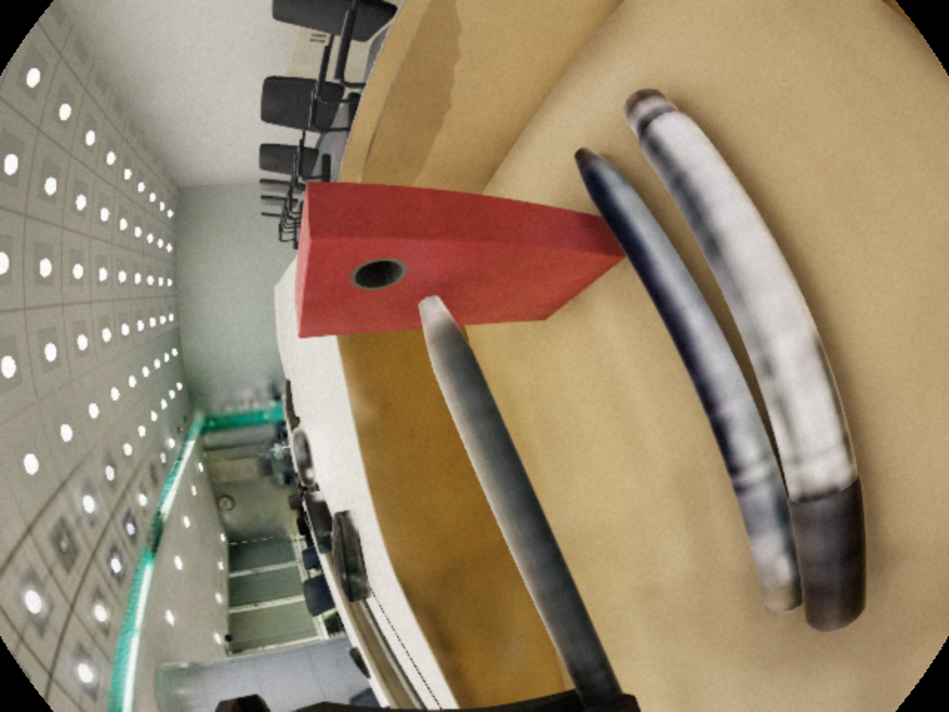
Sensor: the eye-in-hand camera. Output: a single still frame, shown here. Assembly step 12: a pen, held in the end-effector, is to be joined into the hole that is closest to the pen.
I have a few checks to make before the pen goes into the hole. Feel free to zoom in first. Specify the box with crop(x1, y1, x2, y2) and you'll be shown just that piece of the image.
crop(270, 190, 500, 420)
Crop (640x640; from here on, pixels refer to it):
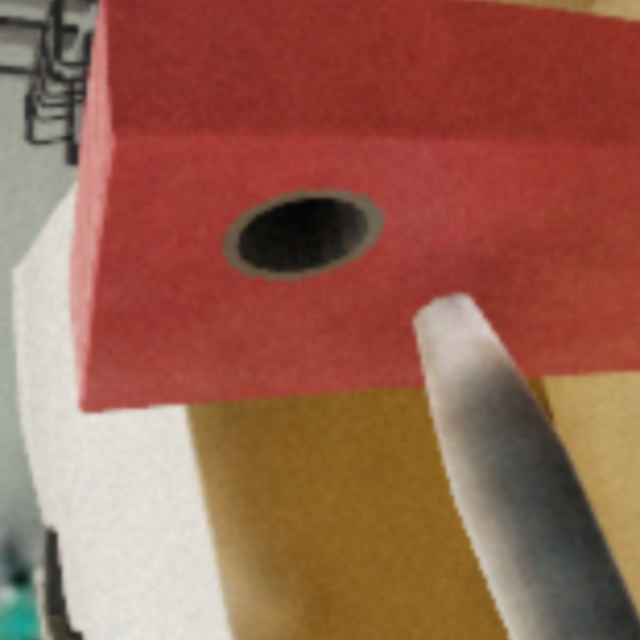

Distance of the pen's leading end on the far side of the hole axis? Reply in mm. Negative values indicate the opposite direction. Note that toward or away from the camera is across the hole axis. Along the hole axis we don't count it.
+13.3
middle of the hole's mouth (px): (303, 236)
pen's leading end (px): (442, 312)
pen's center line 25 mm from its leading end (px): (545, 557)
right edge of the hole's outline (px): (369, 220)
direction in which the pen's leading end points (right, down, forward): [-0.39, -0.88, 0.26]
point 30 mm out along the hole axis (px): (378, 586)
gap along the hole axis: 3.3 mm
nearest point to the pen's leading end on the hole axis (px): (309, 270)
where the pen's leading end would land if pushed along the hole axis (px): (434, 281)
